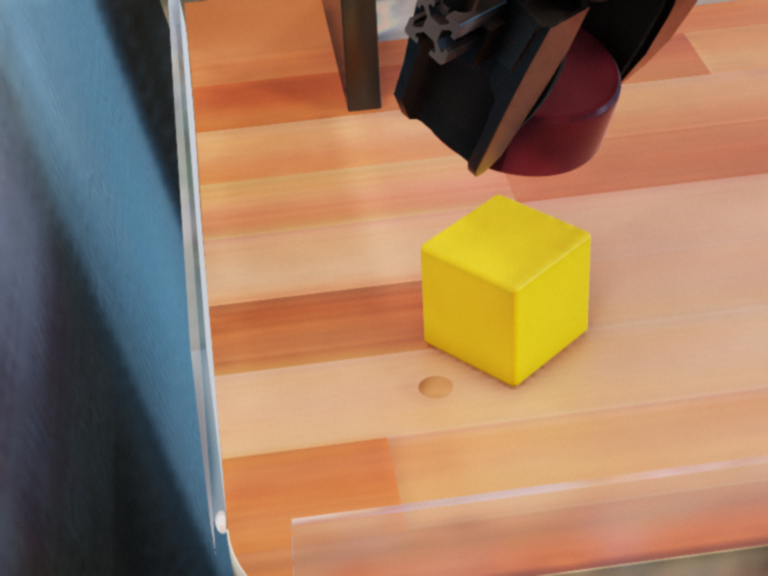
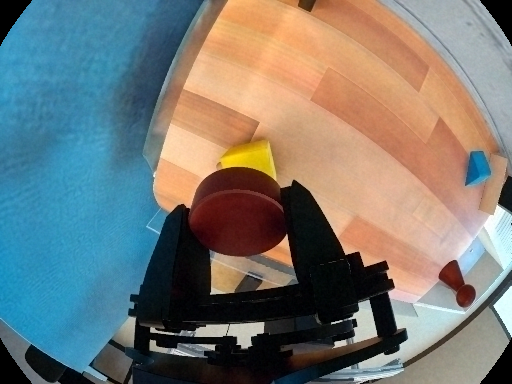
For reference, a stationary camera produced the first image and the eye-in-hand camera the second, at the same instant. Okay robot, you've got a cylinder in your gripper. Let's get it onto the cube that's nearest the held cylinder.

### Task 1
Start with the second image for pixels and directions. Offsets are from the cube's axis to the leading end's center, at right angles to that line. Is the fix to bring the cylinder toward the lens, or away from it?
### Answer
Toward the lens, 2 mm.

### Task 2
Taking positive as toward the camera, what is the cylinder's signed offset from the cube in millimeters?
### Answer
-2 mm

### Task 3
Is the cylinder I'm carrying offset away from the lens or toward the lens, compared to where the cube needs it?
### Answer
It's offset away from the lens.

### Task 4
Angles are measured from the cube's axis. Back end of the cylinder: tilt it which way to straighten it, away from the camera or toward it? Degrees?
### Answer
Toward the camera, 12°

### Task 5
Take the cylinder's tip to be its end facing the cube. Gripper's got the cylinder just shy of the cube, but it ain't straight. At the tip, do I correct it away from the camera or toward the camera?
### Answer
Away

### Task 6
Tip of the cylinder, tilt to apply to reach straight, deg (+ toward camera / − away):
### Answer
-12°

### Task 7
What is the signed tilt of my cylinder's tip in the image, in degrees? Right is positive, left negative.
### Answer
-11°
